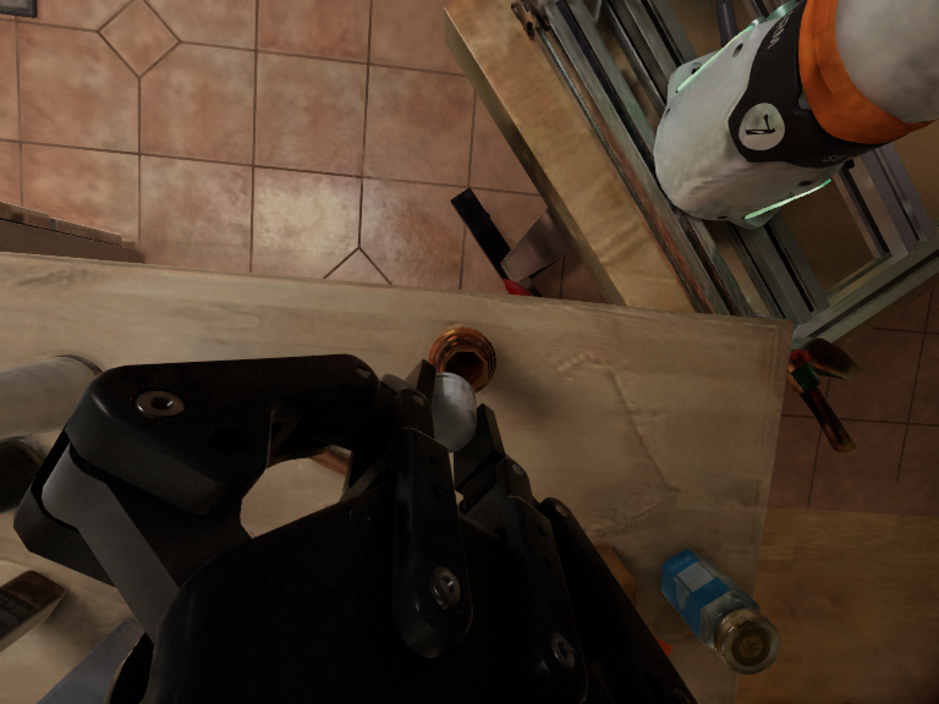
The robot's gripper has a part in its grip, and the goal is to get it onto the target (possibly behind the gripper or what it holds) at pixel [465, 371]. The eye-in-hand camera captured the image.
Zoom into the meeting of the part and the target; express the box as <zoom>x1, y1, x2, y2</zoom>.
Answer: <zoom>360, 310, 510, 460</zoom>
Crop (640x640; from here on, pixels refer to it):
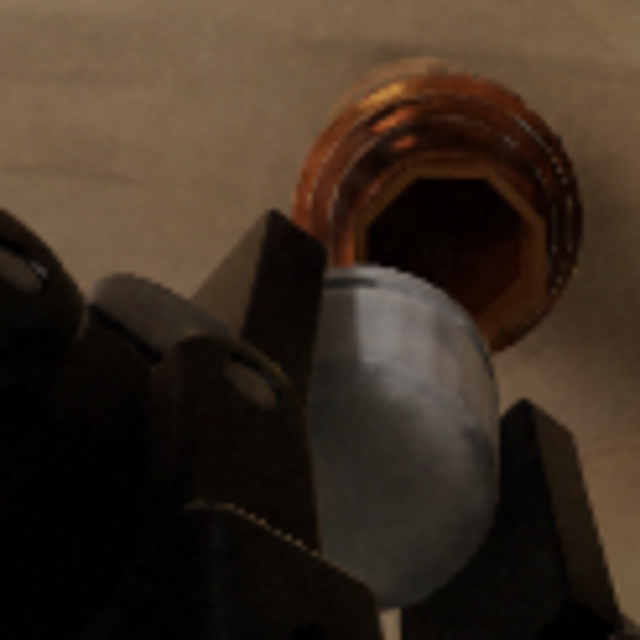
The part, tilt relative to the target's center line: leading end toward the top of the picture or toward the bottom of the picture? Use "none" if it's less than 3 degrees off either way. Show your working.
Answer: Leading end at (357, 393)
20 mm back along its center line: (352, 495)
If it were straight, that would be at (353, 444)
The difference has a component of 52.5 px toward the bottom of the picture
At about 10.66 px/mm, that's 52.5 / 10.66 = 4.9 mm
Its back end leans asin(4.9 / 20) = 14° that way, so its leading end points toward the top of the picture
Final answer: Up
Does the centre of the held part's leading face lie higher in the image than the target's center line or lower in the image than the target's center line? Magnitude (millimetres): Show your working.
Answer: Leading end at (357, 393), target at (449, 262)
Gap along the axis ≈ 18.0 mm
Pushed straight on, it lands at (360, 358)
Its miss has a component of 94.9 px toward the bottom of the picture
Scale that way ≈ 8.43 px/mm
Offset = 94.9 / 8.43 = 11.3 mm
Final answer: 11.3 mm lower
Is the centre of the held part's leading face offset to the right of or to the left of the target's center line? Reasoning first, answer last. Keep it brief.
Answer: Leading end at (357, 393), target at (449, 262)
Gap along the axis ≈ 18.0 mm
Pushed straight on, it lands at (360, 358)
Its miss has a component of 89.1 px to the left
Scale that way ≈ 8.46 px/mm
Offset = 89.1 / 8.46 = 10.5 mm
Final answer: Left
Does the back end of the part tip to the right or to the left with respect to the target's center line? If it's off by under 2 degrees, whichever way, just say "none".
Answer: none
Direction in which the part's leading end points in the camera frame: [-0.05, -0.33, 0.94]
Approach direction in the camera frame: [-0.05, -0.09, 0.99]
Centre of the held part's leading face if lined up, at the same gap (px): (456, 286)
